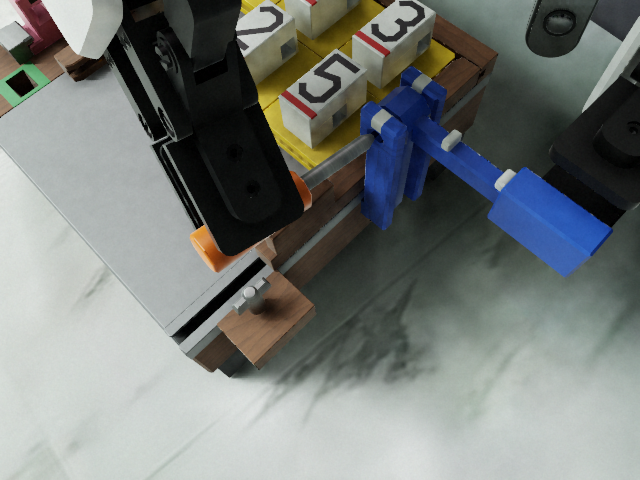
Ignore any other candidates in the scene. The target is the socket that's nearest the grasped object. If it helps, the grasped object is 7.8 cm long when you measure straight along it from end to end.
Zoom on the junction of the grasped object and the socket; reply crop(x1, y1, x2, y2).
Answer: crop(310, 90, 410, 190)
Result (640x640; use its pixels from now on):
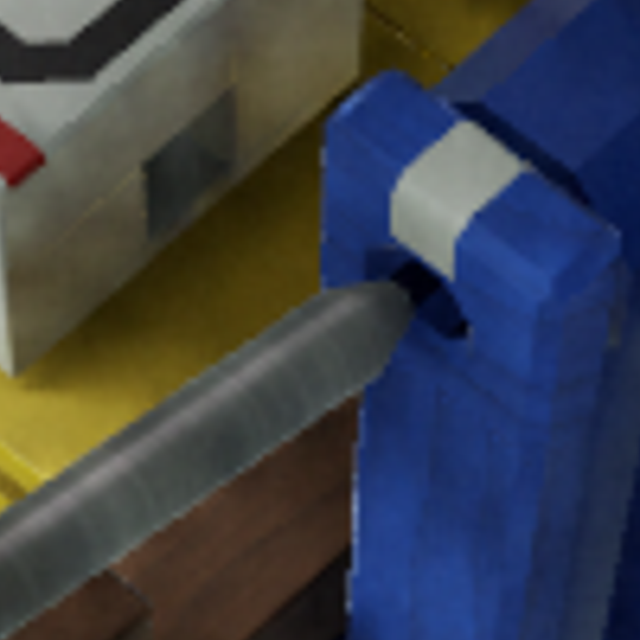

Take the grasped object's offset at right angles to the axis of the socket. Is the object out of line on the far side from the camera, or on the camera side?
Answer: On the camera side, 3.0 mm.

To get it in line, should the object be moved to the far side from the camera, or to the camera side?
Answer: To the far side from the camera, 3.0 mm.

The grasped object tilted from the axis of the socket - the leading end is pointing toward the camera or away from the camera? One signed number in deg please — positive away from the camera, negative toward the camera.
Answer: 2

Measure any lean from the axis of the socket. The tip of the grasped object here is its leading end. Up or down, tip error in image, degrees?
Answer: Down 6°

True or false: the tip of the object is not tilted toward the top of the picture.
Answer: True

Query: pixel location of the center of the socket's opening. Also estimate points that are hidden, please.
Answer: [418, 305]

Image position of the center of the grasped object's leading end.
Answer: [399, 298]

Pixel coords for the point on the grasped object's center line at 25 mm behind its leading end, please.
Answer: [77, 522]

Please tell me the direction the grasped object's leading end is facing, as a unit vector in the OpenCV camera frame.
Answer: [0.77, -0.57, 0.29]

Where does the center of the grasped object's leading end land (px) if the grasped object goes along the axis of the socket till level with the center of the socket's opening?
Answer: [424, 277]

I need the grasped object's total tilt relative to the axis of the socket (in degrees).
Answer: 6°
